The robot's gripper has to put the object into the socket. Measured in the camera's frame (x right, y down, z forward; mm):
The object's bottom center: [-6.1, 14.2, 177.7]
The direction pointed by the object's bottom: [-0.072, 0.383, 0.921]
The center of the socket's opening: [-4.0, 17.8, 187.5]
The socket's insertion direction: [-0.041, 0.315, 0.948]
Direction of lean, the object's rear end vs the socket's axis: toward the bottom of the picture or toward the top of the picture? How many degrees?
4 degrees up

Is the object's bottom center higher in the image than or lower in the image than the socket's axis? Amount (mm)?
0.4 mm higher

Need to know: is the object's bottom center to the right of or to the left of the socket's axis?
Left

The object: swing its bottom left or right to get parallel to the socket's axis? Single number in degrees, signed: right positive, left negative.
2
